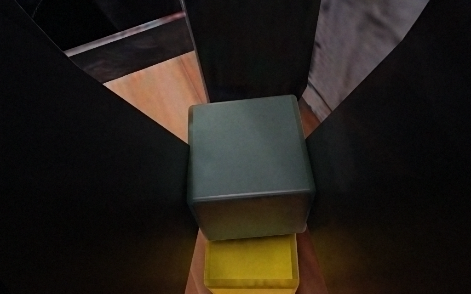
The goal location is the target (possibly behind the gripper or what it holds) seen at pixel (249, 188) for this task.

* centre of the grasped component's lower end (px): (251, 192)
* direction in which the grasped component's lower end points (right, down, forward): [0.09, 0.54, 0.84]
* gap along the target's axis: 2.0 mm
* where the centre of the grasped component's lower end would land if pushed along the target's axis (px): (251, 195)
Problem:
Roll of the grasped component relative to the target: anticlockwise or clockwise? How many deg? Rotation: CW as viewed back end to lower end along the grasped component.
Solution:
4.6° anticlockwise
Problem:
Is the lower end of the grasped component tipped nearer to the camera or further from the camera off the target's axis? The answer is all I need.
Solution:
nearer
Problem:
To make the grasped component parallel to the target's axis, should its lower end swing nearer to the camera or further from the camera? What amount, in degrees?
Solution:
2.4° further
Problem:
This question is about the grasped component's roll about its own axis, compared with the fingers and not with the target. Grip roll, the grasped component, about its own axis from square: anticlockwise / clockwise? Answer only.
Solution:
anticlockwise
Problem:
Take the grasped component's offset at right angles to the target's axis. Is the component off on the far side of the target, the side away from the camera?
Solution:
No
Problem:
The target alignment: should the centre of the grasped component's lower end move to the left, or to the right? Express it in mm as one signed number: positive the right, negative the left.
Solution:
-0.2
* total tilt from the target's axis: 2.4°
